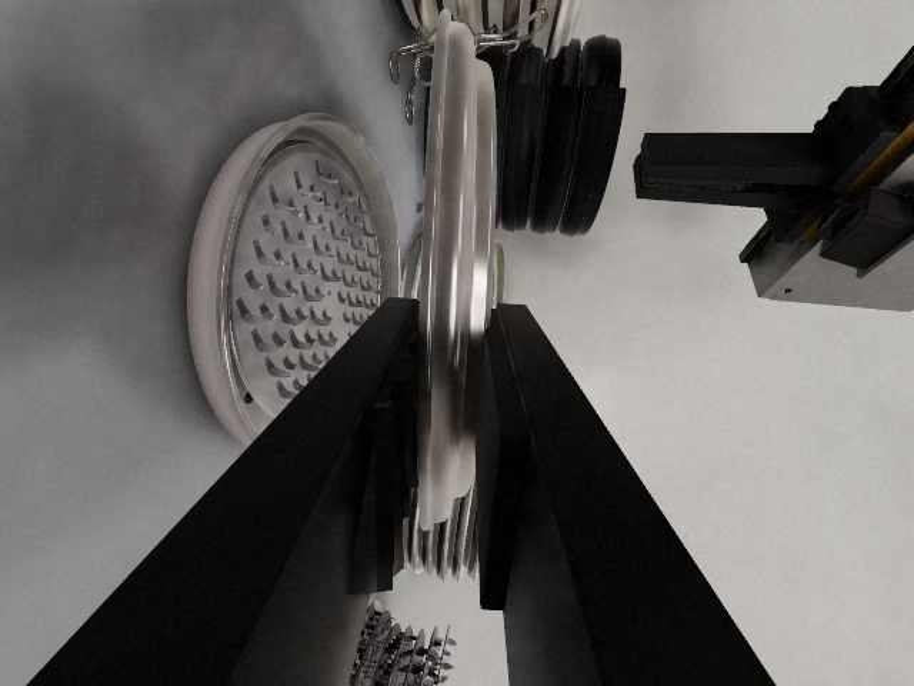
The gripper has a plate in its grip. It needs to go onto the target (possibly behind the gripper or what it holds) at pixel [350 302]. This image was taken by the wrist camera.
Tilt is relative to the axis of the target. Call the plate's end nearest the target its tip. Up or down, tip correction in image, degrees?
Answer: Up 3°
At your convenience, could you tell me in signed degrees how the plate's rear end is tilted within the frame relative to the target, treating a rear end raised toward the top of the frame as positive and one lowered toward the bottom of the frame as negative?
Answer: +3°
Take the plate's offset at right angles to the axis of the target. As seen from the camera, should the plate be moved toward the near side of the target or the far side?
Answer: far
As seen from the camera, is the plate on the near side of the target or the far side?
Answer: near
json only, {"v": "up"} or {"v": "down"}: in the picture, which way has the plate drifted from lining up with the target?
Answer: {"v": "up"}
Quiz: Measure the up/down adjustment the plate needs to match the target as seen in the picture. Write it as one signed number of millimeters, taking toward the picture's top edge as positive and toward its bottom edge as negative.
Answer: -7 mm
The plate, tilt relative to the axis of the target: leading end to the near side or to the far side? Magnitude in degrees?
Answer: near side, 11°
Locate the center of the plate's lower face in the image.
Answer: (435, 294)
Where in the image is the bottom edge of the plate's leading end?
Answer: (427, 493)
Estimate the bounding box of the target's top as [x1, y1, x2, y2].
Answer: [223, 113, 401, 469]
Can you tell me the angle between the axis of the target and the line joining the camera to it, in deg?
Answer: 65°
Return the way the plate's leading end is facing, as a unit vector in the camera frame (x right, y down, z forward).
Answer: [-1.00, -0.04, -0.03]
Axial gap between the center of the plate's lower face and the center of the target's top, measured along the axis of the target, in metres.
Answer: 0.045 m
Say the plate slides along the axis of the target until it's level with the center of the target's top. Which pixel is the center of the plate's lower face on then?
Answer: (321, 282)
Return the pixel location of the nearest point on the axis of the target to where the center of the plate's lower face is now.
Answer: (446, 313)
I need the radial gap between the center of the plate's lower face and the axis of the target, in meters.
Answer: 0.027 m
